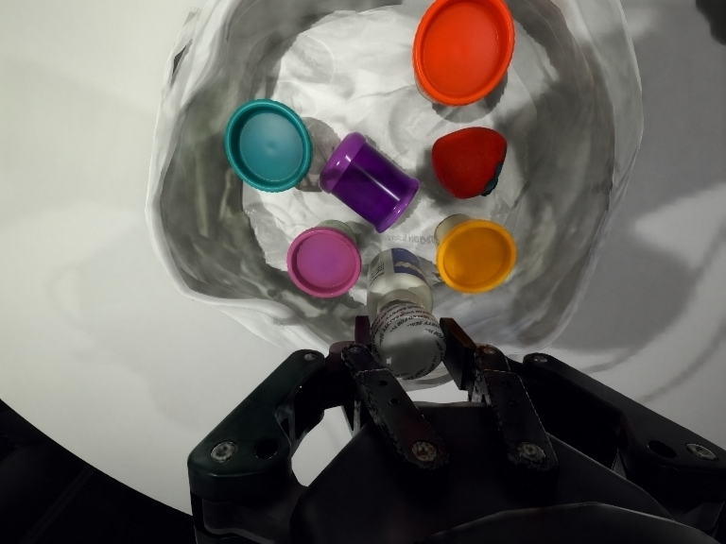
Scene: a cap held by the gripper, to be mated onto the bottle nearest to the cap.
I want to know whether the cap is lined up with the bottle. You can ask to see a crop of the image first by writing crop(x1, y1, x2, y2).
crop(350, 260, 470, 380)
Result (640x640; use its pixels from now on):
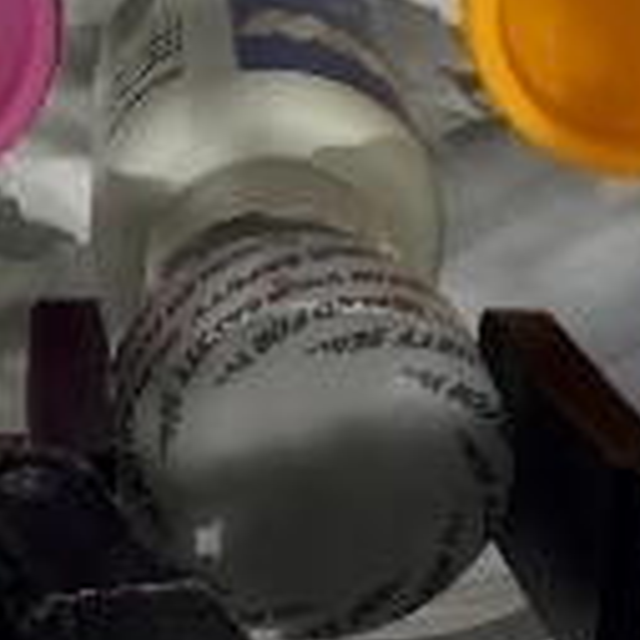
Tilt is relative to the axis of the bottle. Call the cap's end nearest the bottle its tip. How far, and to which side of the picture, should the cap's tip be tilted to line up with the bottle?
4.1° to the right
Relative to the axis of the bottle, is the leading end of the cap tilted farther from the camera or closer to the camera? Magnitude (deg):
0.4° farther
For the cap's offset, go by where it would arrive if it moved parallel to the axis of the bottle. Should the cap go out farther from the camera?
Yes
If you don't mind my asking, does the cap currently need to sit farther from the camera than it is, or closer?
farther
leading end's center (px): (284, 383)
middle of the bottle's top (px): (279, 332)
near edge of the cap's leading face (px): (261, 231)
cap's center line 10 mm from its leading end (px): (299, 438)
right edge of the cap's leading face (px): (457, 354)
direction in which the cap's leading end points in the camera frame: [-0.03, -0.37, 0.93]
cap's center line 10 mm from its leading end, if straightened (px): (292, 440)
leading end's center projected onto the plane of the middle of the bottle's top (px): (271, 297)
